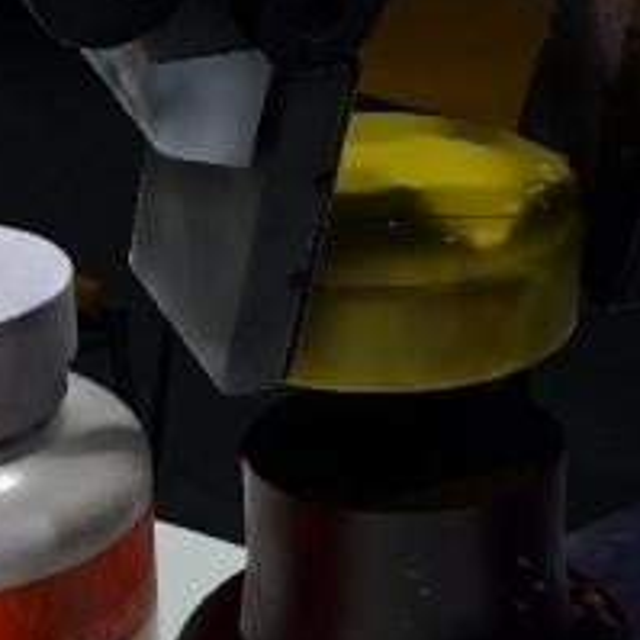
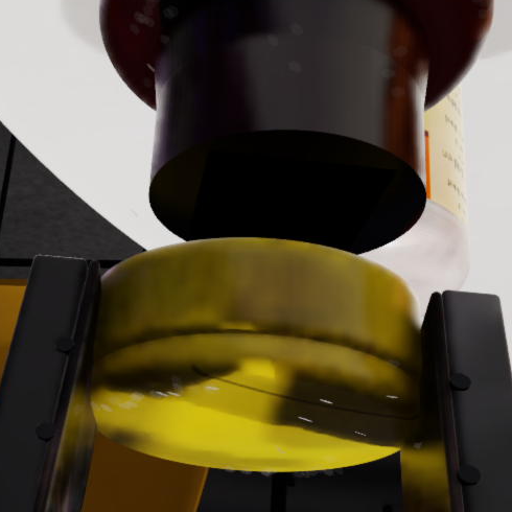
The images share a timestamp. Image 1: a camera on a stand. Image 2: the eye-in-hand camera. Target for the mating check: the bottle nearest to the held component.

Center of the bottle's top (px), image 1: [404, 440]
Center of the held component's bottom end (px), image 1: [383, 310]
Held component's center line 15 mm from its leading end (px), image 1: [382, 173]
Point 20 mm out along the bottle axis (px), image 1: [402, 257]
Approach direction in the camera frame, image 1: [-0.02, 0.92, 0.40]
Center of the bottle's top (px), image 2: [284, 204]
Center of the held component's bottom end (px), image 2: [252, 313]
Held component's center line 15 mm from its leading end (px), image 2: [248, 429]
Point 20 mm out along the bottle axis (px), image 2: [279, 361]
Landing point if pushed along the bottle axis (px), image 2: [256, 235]
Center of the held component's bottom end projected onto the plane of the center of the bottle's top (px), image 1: [385, 405]
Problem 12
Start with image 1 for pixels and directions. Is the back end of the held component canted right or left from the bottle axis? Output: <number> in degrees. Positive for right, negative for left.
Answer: 0
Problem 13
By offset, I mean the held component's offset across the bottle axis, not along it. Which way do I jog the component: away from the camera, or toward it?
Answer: toward
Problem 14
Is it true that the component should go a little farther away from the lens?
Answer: No
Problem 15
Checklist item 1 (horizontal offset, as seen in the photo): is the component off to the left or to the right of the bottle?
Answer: Left
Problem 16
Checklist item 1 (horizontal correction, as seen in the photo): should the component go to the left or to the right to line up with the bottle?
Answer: Right
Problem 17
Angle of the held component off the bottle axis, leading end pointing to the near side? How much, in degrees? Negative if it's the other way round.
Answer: -1
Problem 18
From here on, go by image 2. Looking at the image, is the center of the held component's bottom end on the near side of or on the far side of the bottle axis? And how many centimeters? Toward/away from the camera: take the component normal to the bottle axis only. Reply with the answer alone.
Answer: Far side, 0.8 cm
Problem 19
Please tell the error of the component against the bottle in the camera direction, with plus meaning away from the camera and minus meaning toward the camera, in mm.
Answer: +8 mm
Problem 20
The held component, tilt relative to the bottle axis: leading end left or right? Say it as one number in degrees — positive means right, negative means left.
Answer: 0
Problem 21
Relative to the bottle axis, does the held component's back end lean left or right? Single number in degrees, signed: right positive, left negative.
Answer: 0
